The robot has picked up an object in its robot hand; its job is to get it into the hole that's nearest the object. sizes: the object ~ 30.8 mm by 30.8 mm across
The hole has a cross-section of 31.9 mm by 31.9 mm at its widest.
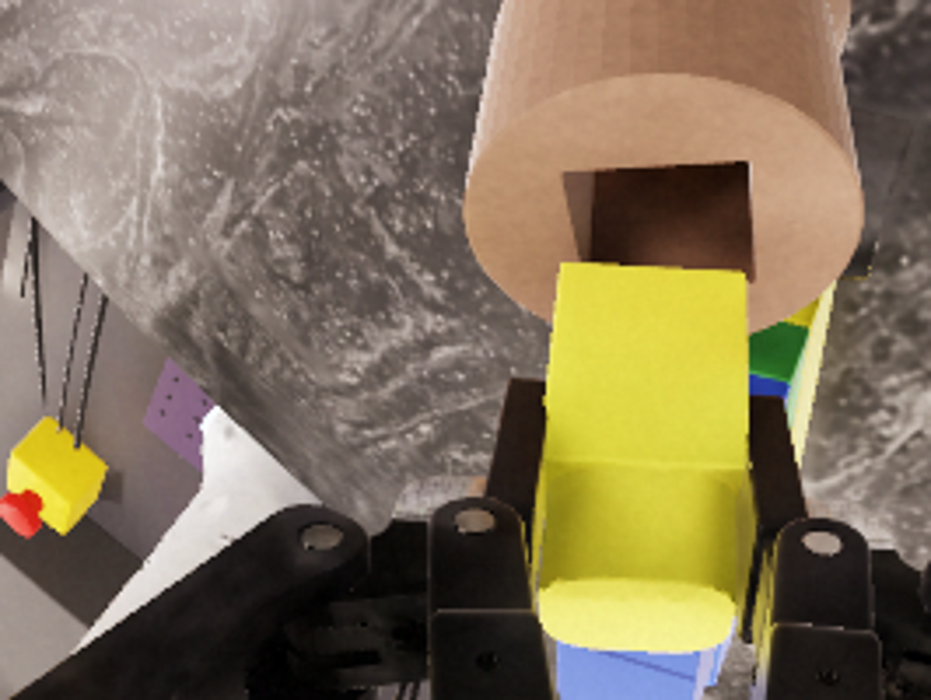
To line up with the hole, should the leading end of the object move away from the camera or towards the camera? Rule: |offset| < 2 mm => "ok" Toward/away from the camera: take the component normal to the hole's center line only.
Towards
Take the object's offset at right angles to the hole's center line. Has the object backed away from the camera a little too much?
Yes
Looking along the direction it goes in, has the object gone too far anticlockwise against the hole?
No
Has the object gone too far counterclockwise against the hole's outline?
No
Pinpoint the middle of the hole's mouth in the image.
(663, 230)
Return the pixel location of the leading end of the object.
(649, 322)
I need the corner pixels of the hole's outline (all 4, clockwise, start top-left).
(560, 171), (751, 160), (756, 282), (586, 291)
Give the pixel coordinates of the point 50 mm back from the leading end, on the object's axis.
(638, 585)
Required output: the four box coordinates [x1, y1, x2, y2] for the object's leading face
[560, 260, 746, 375]
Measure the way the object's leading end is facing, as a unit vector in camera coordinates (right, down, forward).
[0.02, -0.72, 0.70]
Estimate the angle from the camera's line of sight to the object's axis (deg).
53 degrees
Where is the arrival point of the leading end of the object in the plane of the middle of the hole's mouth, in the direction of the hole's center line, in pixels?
(650, 267)
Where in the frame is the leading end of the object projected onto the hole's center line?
(663, 285)
